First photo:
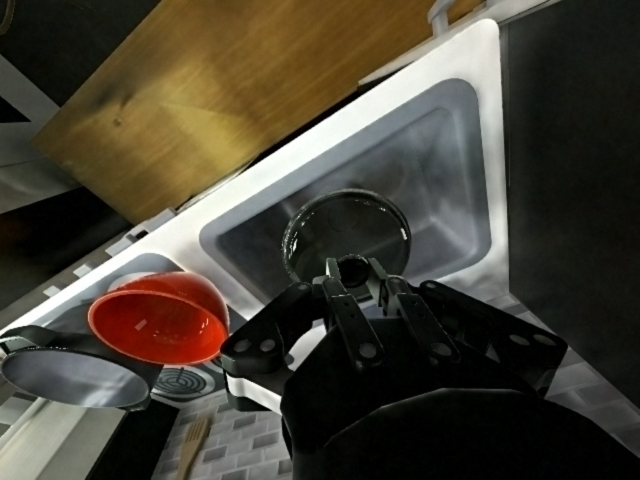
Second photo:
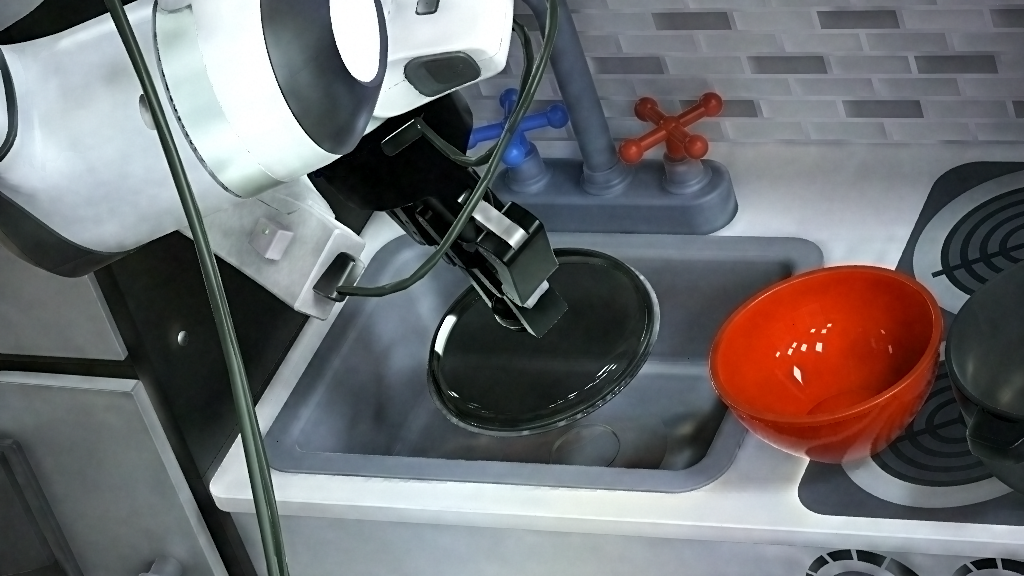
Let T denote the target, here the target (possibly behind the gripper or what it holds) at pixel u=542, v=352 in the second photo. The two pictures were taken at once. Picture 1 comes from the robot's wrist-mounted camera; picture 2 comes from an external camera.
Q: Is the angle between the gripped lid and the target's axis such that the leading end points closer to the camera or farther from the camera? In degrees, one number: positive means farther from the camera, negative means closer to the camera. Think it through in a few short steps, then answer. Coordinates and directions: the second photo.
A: Leading end at (543, 346)
10 mm back along its center line: (536, 332)
If it were straight, that would be at (538, 331)
The difference has a component of 1.0 px closer to the camera
At about 1.22 px/mm, that's 1.0 / 1.22 = 0.8 mm
Its tail end leans asin(0.8 / 10) = 5° that way, so its leading end points farther from the camera
=> +5

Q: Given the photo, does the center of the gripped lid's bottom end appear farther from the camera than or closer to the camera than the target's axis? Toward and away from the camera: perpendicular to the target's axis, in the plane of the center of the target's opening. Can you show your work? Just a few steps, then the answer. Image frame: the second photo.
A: The second photo: leading end at (543, 346), target at (542, 352)
The first photo: leading end at (346, 251), target at (354, 247)
Let g be the gap along the axis, d the offset away from the second photo's camera, and s the offset to the right in the second photo
s ≈ 1.6 mm
In the second photo it looks 2.5 mm out along the axis: 0.8 g + 0.6 d = 2.5
In the first photo it looks -8.6 mm across the axis (right is positive): 0.67 d - 0.74 s = -8.6
Solving: g = 11.4 mm, d = -11.1 mm
=> closer

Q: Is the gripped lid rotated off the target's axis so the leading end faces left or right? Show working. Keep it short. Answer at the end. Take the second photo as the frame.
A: Leading end at (543, 346)
10 mm back along its center line: (536, 332)
If it were straight, that would be at (538, 331)
The difference has a component of 1.7 px left
At about 2.04 px/mm, that's 1.7 / 2.04 = 0.8 mm
Its tail end leans asin(0.8 / 10) = 5° that way, so its leading end points right
=> right
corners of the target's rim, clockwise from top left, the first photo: (211, 240), (454, 99), (478, 254), (301, 326)
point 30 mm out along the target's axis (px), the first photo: (361, 267)
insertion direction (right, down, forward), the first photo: [-0.06, -0.54, 0.84]
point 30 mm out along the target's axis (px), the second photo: (525, 306)
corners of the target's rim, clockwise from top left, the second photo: (403, 245), (801, 254), (698, 471), (282, 450)
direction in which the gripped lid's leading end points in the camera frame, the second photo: [0.34, 0.68, 0.65]
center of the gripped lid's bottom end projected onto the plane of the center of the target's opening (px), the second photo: (549, 363)
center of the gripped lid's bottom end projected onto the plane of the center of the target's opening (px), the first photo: (344, 245)

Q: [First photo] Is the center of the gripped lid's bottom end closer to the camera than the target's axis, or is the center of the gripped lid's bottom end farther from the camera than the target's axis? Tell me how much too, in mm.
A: 6.8 mm closer

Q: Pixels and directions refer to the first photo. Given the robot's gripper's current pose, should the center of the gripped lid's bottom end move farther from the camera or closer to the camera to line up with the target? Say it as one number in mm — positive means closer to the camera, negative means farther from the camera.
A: -6.8
